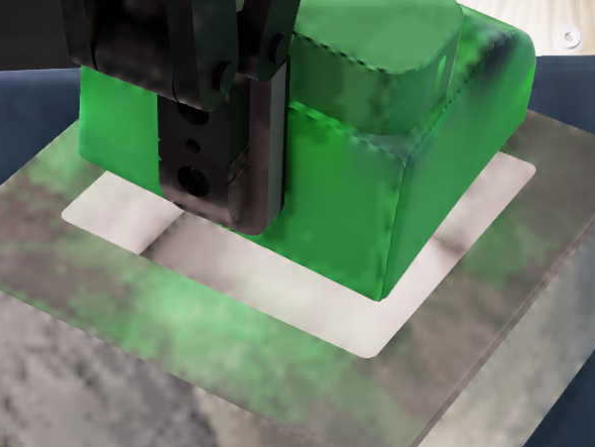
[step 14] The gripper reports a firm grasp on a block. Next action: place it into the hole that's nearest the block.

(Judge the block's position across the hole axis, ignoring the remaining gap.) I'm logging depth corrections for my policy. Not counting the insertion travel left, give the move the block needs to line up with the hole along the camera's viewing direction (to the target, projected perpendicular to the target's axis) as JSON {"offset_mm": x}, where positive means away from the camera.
{"offset_mm": -8}
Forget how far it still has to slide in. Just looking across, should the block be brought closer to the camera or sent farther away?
closer
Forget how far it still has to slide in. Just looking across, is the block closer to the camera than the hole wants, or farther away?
farther away
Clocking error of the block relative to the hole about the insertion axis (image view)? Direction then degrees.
CCW 3 deg
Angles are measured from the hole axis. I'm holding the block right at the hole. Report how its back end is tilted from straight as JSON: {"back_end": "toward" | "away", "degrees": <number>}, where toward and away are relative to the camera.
{"back_end": "toward", "degrees": 4}
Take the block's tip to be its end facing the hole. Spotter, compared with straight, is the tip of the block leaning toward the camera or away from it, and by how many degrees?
Away from the camera, 4°
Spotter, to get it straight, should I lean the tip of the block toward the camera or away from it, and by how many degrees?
Toward the camera, 4°
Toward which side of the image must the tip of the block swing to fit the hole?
Right
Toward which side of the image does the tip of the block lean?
Left
